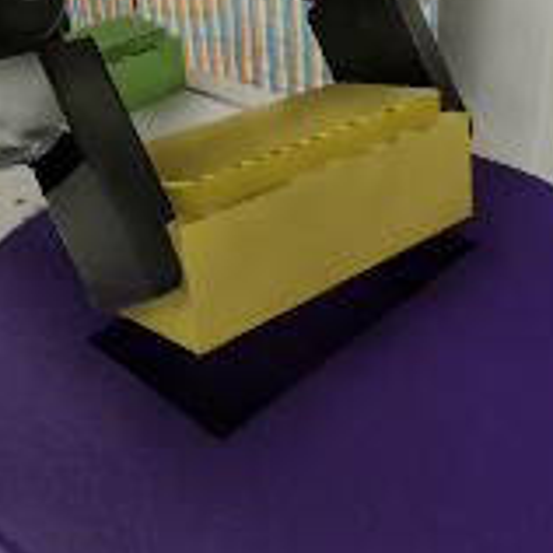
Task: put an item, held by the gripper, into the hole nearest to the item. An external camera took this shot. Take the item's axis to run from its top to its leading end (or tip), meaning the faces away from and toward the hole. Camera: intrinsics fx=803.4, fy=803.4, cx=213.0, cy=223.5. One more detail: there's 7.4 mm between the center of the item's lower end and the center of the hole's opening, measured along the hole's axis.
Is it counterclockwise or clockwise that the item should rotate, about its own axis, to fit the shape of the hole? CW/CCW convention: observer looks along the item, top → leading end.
counterclockwise
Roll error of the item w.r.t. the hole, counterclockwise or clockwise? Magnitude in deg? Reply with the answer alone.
3 degrees clockwise
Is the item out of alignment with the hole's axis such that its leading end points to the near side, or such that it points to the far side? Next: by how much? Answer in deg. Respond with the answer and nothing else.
11 degrees to the near side
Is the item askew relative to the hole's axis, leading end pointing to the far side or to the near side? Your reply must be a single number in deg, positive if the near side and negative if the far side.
11
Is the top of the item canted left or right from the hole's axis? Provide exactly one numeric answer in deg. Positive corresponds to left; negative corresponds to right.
3
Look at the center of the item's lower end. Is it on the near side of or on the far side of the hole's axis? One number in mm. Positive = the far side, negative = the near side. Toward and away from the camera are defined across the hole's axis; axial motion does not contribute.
0.5
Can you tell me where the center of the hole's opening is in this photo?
(290, 289)
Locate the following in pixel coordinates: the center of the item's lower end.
(287, 254)
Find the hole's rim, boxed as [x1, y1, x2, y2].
[85, 189, 478, 441]
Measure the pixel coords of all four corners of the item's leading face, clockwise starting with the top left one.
(88, 297), (344, 188), (472, 214), (200, 355)
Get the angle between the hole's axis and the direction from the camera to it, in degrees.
54
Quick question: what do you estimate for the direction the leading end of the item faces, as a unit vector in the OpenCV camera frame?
[0.14, 0.93, 0.34]
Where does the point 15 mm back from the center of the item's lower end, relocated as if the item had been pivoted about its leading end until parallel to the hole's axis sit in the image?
(282, 180)
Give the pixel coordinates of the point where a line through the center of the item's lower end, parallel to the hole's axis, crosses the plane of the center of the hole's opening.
(289, 288)
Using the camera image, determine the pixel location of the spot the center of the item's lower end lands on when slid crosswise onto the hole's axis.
(288, 255)
